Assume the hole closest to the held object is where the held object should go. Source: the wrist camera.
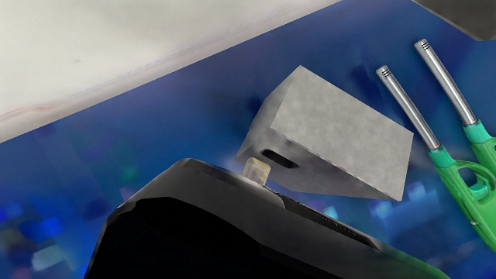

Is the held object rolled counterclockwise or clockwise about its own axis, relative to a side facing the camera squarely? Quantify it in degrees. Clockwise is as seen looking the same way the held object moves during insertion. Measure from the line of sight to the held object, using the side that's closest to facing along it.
Clockwise, 13°
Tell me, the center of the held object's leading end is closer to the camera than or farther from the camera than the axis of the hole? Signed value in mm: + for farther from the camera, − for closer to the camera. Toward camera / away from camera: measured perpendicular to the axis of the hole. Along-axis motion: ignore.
11.4
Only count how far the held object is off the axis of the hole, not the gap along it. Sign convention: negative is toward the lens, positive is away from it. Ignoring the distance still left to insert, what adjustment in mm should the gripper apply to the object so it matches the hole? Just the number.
-11.4
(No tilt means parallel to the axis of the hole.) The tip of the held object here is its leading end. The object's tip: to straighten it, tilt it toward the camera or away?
Toward, by 4°.
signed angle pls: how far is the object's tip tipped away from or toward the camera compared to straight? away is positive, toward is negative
+4°
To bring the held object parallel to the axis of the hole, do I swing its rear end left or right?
Left
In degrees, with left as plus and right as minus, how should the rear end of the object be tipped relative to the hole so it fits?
+4°
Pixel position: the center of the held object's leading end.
(259, 161)
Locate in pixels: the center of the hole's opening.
(278, 159)
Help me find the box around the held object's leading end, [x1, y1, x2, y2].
[247, 155, 272, 167]
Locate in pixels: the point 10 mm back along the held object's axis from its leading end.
(253, 177)
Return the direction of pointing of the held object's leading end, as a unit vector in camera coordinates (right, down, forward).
[0.37, -0.85, 0.38]
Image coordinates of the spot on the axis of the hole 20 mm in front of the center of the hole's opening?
(263, 194)
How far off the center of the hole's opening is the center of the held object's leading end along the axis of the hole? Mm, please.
3.1 mm
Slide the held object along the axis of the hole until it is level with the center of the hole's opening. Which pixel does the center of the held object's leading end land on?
(261, 157)
